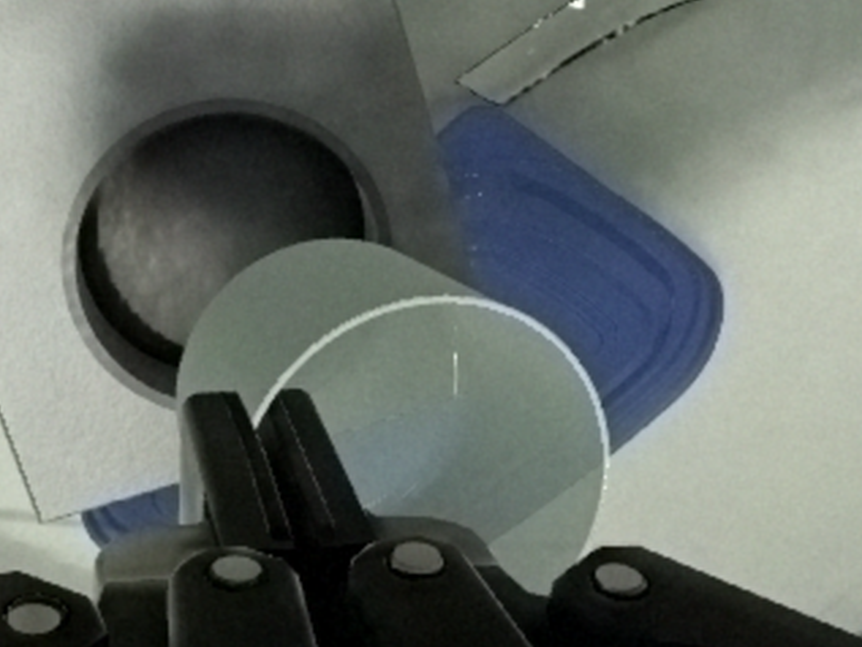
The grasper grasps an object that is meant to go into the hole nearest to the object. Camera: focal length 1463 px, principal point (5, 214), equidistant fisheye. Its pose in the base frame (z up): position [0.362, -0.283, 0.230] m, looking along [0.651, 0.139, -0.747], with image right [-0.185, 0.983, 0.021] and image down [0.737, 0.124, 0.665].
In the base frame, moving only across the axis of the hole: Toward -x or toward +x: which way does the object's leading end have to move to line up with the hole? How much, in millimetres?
9.7 mm -x

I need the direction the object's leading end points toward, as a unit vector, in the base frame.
[0.54, 0.07, -0.84]

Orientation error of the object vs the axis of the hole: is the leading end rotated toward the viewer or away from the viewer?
away

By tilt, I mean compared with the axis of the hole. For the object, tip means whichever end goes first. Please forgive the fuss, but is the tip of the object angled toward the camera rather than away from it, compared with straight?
No

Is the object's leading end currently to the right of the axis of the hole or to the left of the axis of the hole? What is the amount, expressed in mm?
8.5 mm right

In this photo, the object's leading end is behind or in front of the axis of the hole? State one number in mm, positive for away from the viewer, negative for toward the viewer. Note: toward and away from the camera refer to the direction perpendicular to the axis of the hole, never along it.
+18.2

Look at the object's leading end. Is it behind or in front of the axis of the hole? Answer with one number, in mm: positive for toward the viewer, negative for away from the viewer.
-18.2

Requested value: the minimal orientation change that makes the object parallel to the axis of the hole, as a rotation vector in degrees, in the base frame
[5, 7, 4]

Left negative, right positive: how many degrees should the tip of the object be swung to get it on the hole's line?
9°

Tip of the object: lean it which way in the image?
Right
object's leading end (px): (324, 387)
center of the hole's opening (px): (228, 263)
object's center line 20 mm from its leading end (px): (362, 427)
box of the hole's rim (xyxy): [74, 112, 379, 406]
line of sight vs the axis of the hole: 17°
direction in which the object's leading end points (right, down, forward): [-0.05, -0.15, 0.99]
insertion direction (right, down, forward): [0.08, -0.25, 0.96]
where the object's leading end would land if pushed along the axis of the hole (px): (312, 354)
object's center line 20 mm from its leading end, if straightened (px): (342, 442)
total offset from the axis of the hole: 20.1 mm
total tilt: 10°
